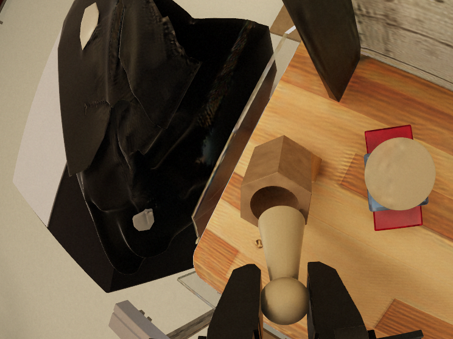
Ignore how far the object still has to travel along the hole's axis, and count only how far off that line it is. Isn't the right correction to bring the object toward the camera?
Yes
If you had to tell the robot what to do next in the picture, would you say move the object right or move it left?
I'd say move it left.
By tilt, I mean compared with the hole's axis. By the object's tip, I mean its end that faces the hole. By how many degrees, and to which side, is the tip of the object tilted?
6° to the left
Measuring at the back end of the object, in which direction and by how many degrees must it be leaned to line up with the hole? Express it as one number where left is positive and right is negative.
+6°
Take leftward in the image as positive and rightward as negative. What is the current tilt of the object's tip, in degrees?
6°
